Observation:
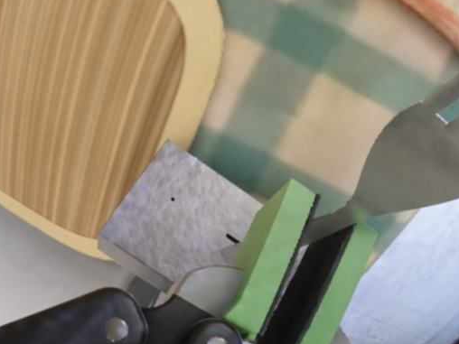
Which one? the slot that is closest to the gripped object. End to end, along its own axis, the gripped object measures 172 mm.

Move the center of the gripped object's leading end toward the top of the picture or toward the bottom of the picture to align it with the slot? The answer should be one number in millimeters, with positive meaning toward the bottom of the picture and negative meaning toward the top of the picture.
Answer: -6.0

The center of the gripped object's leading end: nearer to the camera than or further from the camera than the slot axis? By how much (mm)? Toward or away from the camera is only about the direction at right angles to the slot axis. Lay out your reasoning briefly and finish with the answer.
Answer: Leading end at (228, 261), slot at (239, 243)
Gap along the axis ≈ 3.1 mm
Pushed straight in, it lands at (226, 262)
Its miss has a component of 19.2 px nearer to the camera
Scale that way ≈ 1.81 px/mm
Offset = 19.2 / 1.81 = 10.6 mm
Answer: 10.6 mm nearer

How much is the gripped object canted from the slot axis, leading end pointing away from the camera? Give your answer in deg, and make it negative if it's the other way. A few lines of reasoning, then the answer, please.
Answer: Leading end at (228, 261)
50 mm back along its center line: (266, 244)
If it were straight, that would be at (277, 241)
The difference has a component of 10.6 px nearer to the camera
At about 2.37 px/mm, that's 10.6 / 2.37 = 4.5 mm
Its back end leans asin(4.5 / 50) = 5° that way, so its leading end points further from the camera
Answer: 5
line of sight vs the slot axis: 25 degrees
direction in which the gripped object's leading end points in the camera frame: [-0.26, 0.30, 0.92]
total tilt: 5 degrees
